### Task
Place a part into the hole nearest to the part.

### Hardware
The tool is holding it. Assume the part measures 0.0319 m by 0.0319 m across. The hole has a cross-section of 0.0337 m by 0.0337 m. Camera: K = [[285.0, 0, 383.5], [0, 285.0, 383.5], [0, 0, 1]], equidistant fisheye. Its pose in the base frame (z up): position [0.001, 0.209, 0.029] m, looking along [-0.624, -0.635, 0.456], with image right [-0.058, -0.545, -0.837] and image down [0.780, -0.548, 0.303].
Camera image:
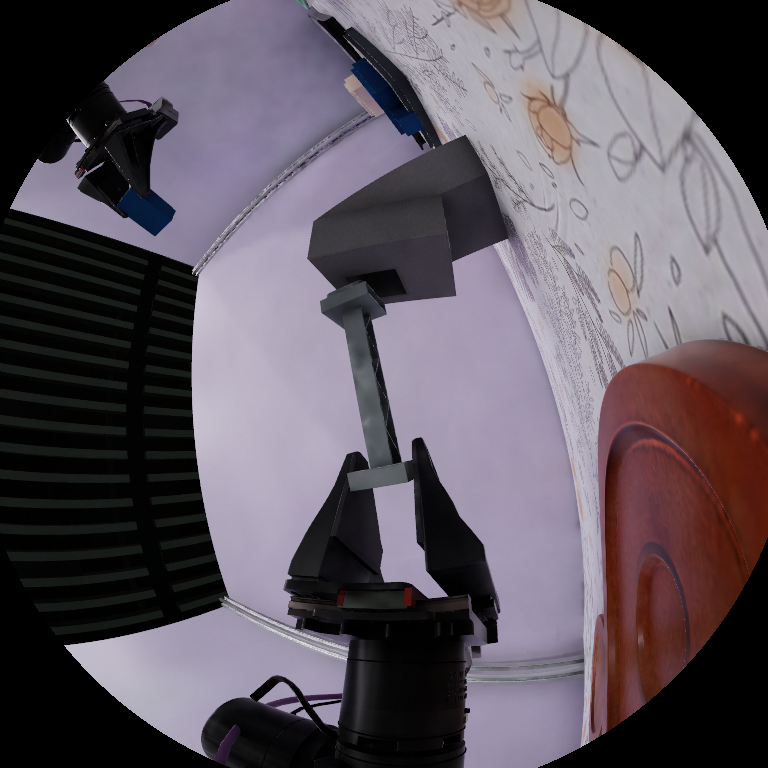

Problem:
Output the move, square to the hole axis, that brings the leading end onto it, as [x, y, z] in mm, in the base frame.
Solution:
[-2.2, -10.8, -12.4]
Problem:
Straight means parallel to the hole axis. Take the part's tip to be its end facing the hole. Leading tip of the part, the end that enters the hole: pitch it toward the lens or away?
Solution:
Toward the lens
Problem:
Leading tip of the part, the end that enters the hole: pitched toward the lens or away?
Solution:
Away
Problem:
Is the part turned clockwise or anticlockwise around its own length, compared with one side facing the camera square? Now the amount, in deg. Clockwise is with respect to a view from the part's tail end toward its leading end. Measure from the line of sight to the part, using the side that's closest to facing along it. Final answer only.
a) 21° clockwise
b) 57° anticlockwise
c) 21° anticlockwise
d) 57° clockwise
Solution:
c
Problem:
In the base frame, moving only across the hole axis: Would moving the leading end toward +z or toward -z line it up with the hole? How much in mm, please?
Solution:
12.4 mm -z
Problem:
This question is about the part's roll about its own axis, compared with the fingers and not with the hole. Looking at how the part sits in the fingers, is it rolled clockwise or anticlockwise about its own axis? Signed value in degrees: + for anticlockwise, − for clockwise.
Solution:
2
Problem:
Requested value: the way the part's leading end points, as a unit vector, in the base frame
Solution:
[-0.89, 0.46, 0.00]
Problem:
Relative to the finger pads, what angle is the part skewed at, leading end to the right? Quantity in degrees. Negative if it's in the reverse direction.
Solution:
0
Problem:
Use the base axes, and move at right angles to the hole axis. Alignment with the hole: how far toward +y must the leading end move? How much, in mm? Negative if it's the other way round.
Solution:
-10.8
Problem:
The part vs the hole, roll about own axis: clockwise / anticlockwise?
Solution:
anticlockwise
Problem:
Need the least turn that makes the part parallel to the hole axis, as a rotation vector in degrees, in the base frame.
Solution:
[-6, -11, 2]
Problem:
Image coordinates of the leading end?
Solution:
[352, 295]
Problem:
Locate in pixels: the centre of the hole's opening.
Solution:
[377, 285]
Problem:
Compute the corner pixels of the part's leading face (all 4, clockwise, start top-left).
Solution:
[324, 294], [361, 278], [378, 297], [344, 311]
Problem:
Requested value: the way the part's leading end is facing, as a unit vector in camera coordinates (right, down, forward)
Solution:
[-0.20, -0.94, 0.27]
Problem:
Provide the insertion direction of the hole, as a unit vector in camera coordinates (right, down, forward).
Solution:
[0.00, -0.98, 0.19]
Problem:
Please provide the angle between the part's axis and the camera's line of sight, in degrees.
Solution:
56
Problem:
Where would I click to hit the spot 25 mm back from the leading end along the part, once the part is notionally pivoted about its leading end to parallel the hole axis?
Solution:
[350, 330]
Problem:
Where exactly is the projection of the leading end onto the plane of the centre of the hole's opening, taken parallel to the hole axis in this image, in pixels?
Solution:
[352, 284]
